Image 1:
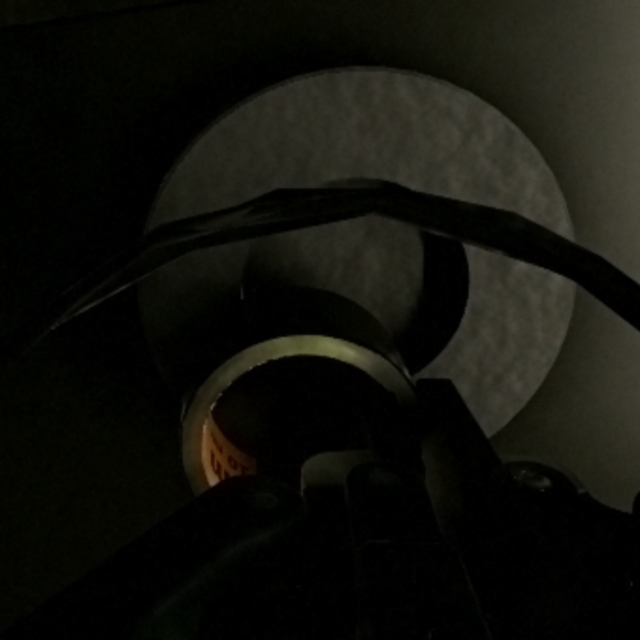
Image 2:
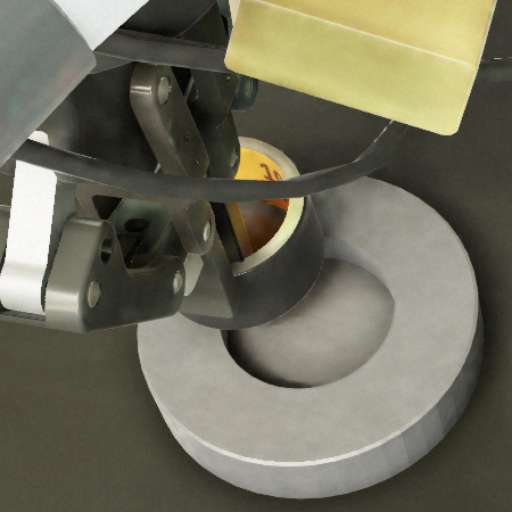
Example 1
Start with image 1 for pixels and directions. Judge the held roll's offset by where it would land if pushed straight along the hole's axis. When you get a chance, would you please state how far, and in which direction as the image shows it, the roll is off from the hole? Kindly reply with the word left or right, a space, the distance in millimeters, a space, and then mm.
left 18 mm

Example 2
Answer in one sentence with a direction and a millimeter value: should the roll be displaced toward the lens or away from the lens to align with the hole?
It should be displaced 18 mm toward the lens.
